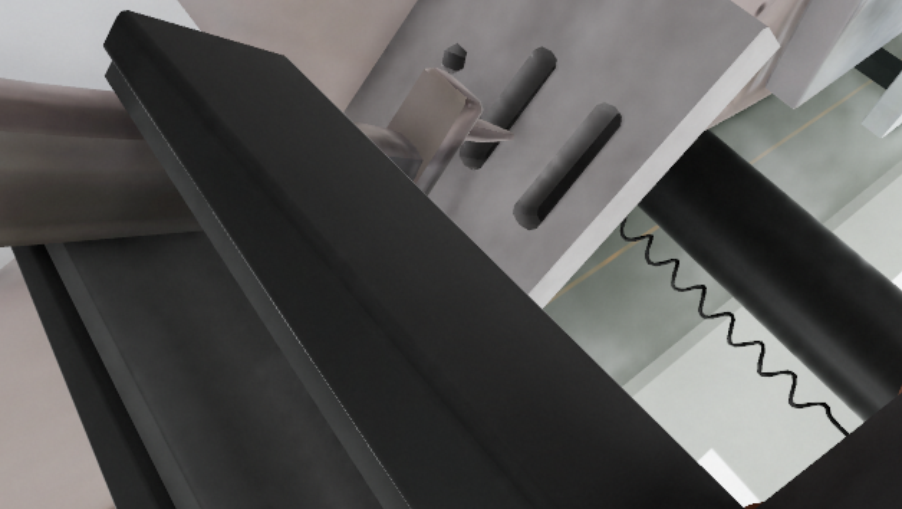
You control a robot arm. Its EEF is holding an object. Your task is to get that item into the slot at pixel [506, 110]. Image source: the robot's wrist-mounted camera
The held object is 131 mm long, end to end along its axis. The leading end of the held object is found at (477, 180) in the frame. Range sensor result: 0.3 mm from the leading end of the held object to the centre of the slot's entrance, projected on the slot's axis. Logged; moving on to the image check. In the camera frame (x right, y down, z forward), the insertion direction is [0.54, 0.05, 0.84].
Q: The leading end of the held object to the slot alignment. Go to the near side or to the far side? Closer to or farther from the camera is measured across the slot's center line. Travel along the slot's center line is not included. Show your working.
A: Leading end at (477, 180), slot at (506, 110)
Gap along the axis ≈ 0.3 mm
Pushed straight in, it lands at (477, 180)
Its miss has a component of 12.5 px to the far side
Scale that way ≈ 4.0 px/mm
Offset = 12.5 / 4.0 = 3.1 mm
Final answer: Near side
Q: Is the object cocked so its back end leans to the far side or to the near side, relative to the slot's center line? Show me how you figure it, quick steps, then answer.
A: Leading end at (477, 180)
50 mm back along its center line: (314, 176)
If it were straight, that would be at (298, 155)
The difference has a component of 18.6 px to the near side
At about 4.74 px/mm, that's 18.6 / 4.74 = 3.9 mm
Its back end leans asin(3.9 / 50) = 4° that way, so its leading end points to the far side
Final answer: Near side
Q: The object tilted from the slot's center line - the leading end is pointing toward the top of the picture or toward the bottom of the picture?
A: Up
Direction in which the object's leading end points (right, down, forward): [0.49, -0.02, 0.87]
